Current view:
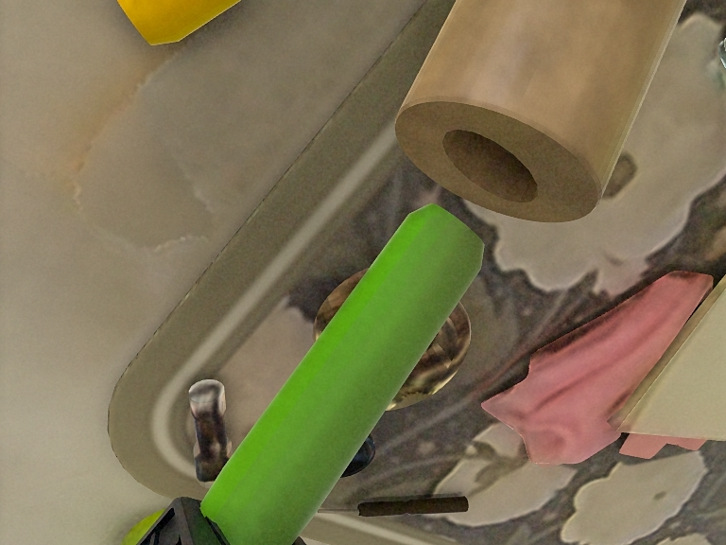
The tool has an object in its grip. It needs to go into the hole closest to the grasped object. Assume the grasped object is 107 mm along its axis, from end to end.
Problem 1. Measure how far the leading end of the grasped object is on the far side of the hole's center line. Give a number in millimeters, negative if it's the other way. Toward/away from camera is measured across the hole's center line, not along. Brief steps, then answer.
Leading end at [457, 225], hole at [490, 168]
Gap along the axis ≈ 7.7 mm
Pushed straight in, it lands at [478, 181]
Its miss has a component of 15.9 px further from the camera
Scale that way ≈ 2.84 px/mm
Offset = 15.9 / 2.84 = 5.6 mm
Answer: 5.6

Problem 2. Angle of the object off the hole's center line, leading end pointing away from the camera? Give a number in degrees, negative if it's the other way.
-9

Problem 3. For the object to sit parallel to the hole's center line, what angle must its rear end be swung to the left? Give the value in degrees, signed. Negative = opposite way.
-10
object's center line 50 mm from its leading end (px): [265, 498]
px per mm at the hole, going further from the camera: 3.0
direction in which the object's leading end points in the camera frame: [0.57, -0.82, 0.00]
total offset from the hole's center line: 5.6 mm
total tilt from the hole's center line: 13 degrees
